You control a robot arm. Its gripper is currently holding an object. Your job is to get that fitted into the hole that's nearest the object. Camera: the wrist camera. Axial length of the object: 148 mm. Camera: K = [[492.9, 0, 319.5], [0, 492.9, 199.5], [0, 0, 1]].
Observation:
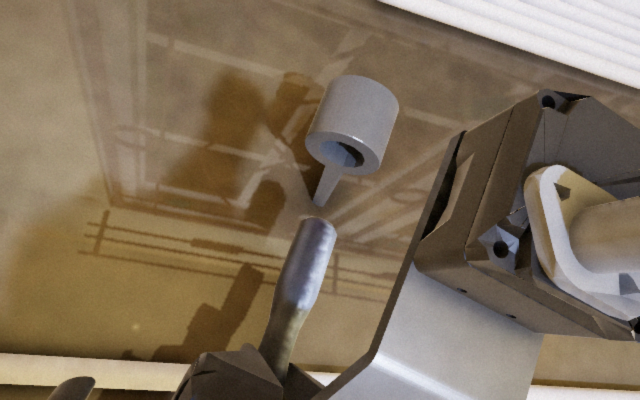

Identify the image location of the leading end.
(319, 225)
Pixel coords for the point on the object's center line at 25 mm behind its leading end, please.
(301, 277)
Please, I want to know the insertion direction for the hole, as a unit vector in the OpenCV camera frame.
[0.33, -0.87, 0.37]
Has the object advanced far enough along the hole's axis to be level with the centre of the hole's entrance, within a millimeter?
no
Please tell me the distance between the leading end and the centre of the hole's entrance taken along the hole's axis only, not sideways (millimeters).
33.4 mm
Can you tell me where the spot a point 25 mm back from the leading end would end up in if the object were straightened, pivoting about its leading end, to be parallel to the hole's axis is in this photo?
(298, 280)
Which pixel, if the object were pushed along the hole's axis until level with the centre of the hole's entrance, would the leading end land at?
(344, 158)
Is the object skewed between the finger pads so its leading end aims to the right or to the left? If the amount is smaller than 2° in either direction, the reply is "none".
none
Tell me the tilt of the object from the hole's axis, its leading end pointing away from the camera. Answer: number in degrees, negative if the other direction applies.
12
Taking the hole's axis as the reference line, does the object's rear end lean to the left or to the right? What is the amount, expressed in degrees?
right, 1°
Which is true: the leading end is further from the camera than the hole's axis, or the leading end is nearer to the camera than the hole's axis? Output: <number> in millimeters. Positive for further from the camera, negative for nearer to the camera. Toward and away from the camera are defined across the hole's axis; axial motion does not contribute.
3.0
